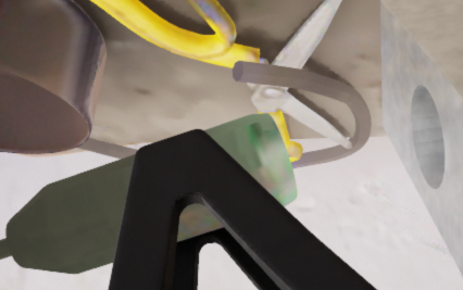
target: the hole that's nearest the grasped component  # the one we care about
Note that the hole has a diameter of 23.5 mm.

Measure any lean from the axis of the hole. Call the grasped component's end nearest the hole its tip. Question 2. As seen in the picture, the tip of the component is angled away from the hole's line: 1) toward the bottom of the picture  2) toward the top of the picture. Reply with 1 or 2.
2
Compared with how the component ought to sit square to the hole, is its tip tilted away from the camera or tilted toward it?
Away from the camera
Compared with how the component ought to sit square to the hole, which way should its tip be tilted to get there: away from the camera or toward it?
Toward it
